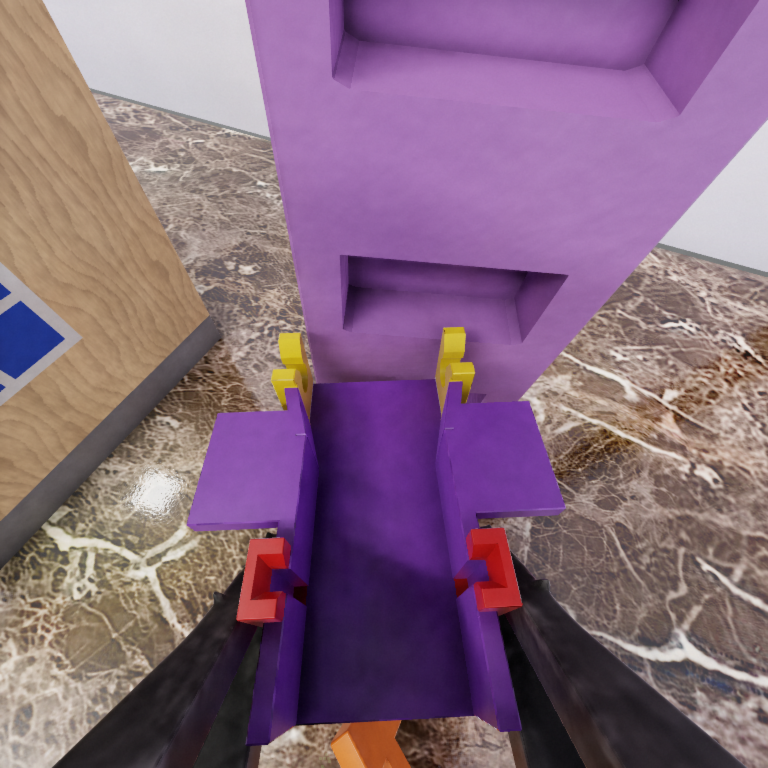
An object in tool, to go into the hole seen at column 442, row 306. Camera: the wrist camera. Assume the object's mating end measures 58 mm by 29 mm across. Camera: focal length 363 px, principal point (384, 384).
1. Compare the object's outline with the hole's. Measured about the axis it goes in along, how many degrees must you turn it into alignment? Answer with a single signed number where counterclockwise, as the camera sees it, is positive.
-5 degrees

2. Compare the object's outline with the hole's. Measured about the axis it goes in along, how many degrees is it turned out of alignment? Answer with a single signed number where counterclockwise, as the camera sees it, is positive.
+5 degrees

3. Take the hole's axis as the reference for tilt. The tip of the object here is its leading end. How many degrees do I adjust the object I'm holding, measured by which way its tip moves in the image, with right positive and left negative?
5°

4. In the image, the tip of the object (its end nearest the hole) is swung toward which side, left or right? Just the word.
left

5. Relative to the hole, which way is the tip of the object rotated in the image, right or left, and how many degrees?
Left, 5 degrees

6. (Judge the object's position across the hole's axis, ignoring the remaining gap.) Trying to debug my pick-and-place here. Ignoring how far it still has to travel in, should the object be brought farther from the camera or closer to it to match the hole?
Closer

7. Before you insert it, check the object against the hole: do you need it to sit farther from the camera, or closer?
Closer

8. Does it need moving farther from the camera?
No.

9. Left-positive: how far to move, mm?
-22 mm

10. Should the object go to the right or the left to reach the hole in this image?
The right

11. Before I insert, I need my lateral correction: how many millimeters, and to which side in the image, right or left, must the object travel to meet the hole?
22 mm, right

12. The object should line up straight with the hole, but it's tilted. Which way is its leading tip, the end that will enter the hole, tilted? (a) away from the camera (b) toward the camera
a

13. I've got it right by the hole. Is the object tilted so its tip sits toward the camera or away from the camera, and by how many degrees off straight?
Tip away from the camera, 8°
